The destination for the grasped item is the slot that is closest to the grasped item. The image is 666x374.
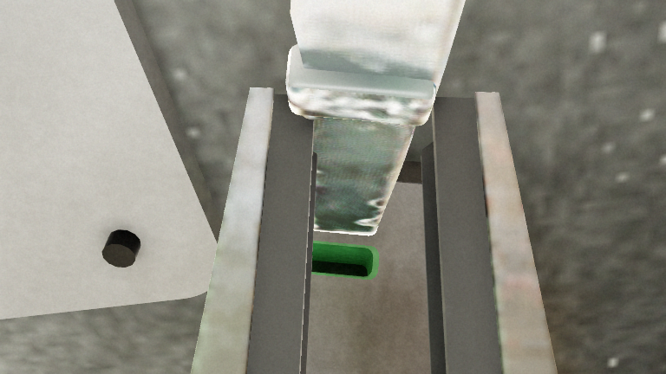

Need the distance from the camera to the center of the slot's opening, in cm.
22.7 cm

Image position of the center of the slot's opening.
(338, 259)

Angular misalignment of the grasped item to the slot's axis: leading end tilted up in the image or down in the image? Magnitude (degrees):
0°

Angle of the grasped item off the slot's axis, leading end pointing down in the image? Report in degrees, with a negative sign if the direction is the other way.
0

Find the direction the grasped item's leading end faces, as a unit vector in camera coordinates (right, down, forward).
[-0.02, 0.29, 0.96]

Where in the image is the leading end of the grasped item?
(342, 222)

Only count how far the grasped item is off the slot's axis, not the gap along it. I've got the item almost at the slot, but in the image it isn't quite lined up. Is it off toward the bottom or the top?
top

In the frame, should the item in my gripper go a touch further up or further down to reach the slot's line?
down

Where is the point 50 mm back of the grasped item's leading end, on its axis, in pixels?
(349, 172)

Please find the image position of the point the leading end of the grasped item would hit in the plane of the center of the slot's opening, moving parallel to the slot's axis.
(341, 240)

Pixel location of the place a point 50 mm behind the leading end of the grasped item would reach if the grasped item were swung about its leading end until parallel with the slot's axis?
(347, 172)

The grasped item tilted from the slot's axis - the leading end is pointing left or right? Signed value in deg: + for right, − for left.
-1

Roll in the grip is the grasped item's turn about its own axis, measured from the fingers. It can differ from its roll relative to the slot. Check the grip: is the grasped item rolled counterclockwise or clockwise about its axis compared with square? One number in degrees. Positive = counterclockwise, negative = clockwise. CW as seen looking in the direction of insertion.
-3
